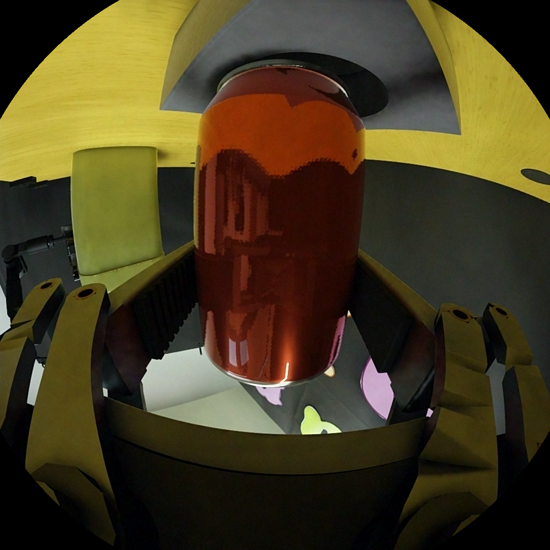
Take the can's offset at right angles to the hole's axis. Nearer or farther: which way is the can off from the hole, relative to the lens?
Nearer

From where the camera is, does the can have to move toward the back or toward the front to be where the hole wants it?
back

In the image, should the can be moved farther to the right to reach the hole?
Yes

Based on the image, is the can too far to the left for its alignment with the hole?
Yes

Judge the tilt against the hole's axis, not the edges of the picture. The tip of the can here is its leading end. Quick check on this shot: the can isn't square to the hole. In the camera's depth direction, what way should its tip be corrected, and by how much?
Toward the camera, 4°

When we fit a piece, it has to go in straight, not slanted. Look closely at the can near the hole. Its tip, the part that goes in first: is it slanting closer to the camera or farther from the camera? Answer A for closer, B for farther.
B

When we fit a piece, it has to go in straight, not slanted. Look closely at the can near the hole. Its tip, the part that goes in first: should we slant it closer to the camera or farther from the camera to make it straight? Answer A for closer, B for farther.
A
